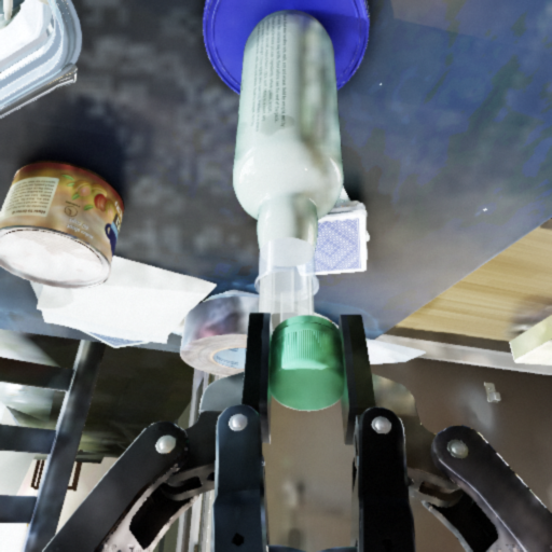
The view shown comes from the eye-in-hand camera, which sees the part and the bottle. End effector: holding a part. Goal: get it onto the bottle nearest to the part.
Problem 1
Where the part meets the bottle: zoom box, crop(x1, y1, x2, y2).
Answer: crop(230, 270, 410, 450)
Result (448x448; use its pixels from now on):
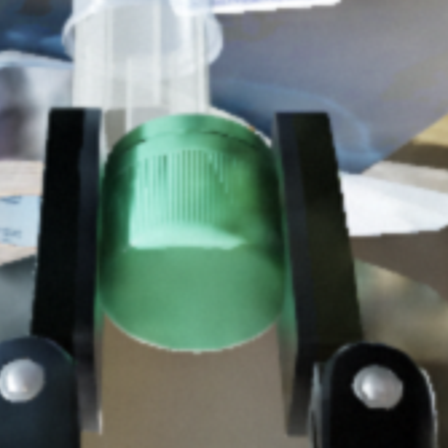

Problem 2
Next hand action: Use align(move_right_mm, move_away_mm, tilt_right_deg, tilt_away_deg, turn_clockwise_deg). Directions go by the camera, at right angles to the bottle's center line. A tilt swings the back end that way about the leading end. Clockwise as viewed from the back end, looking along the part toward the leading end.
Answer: align(-7.0, 0.8, 0, 22, 0)
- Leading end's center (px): (190, 176)
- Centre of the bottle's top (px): (142, 132)
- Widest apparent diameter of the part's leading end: 176 px
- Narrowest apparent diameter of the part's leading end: 122 px
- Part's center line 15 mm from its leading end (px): (193, 259)
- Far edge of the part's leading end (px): (189, 235)
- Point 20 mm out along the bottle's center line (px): (141, 265)
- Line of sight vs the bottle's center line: 66 deg
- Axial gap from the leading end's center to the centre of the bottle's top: 7.2 mm
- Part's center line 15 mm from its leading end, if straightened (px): (192, 280)
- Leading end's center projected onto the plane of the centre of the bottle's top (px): (190, 129)
